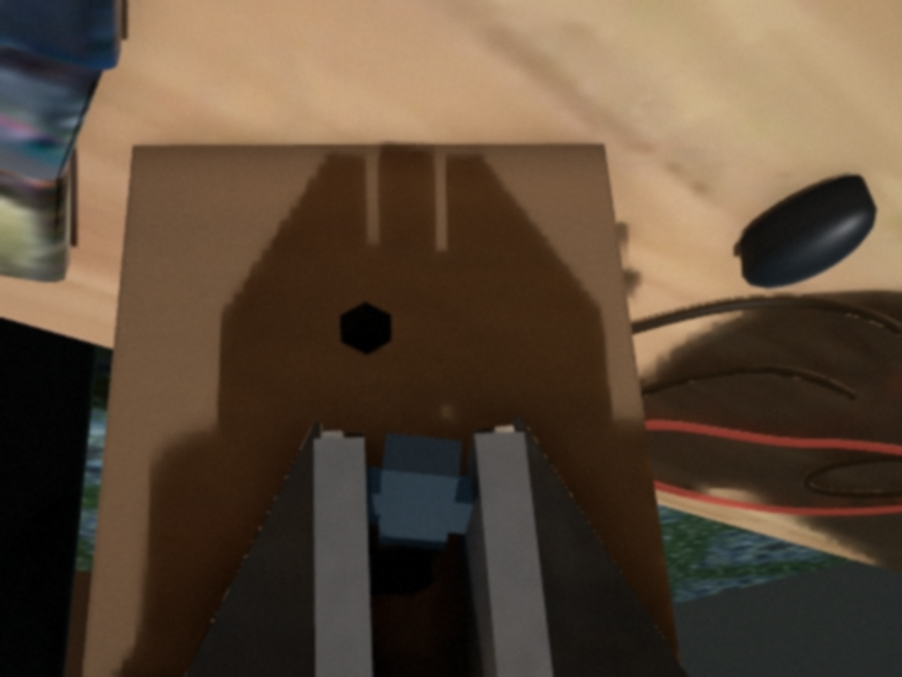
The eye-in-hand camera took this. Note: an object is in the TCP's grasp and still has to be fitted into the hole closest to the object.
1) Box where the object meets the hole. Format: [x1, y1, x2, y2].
[230, 280, 590, 640]
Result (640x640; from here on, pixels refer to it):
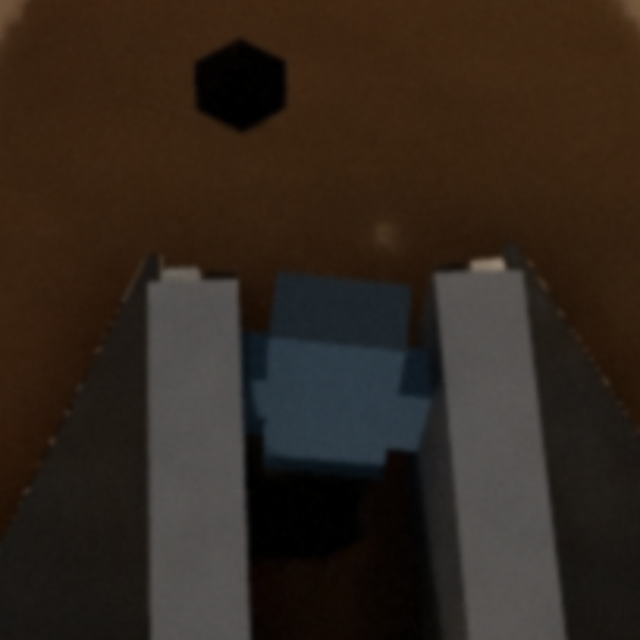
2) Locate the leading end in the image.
(325, 441)
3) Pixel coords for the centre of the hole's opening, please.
(250, 501)
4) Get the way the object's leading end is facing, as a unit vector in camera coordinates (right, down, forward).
[-0.07, 0.53, 0.85]
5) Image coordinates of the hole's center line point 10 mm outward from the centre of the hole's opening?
(250, 467)
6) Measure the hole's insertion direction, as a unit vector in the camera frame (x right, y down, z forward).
[-0.07, 0.44, 0.89]
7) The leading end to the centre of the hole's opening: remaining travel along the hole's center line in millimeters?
Unclear when looking along the axis: about 0 to 11 mm. A side view would help.
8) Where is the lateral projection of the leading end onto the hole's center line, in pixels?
(250, 472)
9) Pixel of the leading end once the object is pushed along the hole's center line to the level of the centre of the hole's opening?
(321, 471)
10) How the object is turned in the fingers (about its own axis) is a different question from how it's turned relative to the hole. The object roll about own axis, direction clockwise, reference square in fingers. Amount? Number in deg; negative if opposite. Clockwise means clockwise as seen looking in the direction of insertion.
+9
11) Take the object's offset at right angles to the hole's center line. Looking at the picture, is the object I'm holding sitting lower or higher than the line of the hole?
higher
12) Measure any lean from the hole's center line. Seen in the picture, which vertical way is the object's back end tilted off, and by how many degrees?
Up, 5°
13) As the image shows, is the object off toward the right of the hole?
Yes
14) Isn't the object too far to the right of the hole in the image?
Yes
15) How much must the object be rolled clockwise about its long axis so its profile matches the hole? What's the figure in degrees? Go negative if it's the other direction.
-8
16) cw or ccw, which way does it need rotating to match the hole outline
ccw
